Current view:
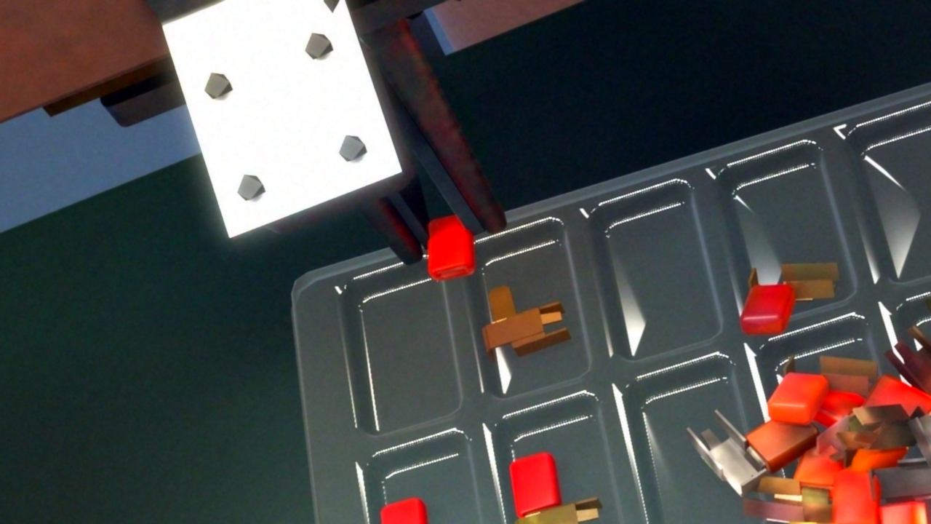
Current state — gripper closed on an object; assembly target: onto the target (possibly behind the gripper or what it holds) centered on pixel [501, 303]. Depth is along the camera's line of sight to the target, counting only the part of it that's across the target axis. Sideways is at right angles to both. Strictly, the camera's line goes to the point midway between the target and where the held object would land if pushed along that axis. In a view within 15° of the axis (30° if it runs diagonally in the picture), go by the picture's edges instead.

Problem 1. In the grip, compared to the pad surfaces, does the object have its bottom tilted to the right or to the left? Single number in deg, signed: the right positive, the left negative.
0
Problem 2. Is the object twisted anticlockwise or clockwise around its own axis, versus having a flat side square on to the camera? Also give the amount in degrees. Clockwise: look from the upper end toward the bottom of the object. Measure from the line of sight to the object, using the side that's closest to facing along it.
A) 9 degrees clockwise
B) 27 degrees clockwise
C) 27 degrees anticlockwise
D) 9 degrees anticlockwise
B
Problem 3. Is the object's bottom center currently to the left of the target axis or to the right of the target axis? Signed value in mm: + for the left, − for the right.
2
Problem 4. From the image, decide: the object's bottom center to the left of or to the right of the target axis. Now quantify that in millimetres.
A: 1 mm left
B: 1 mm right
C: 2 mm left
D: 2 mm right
C
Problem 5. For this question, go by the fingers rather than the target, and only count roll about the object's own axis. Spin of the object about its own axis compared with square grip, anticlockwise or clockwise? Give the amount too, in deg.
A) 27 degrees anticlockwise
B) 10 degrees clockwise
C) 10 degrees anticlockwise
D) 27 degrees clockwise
B
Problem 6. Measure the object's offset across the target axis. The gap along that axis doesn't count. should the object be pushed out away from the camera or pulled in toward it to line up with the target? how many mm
pushed out away from the camera, 1 mm
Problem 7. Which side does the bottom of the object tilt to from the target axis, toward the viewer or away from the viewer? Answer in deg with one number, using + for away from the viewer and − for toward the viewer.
1
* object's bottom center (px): (455, 252)
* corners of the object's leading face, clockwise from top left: (433, 231), (474, 222), (477, 274), (435, 283)
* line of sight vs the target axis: 36 degrees
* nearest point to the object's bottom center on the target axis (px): (464, 242)
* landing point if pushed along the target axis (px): (492, 313)
